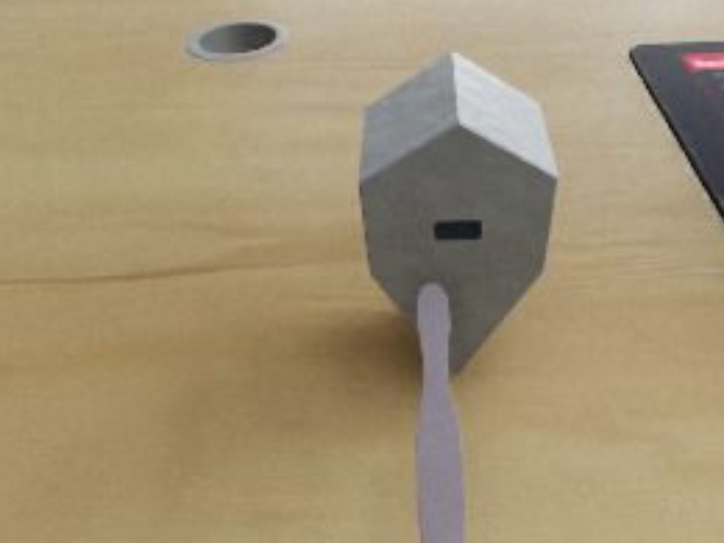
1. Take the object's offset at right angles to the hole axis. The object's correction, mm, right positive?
7.7 mm
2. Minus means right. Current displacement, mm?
7.7 mm
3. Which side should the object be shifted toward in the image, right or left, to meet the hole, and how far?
Right, 7.7 mm
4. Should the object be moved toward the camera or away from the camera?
toward the camera
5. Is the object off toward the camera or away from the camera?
away from the camera
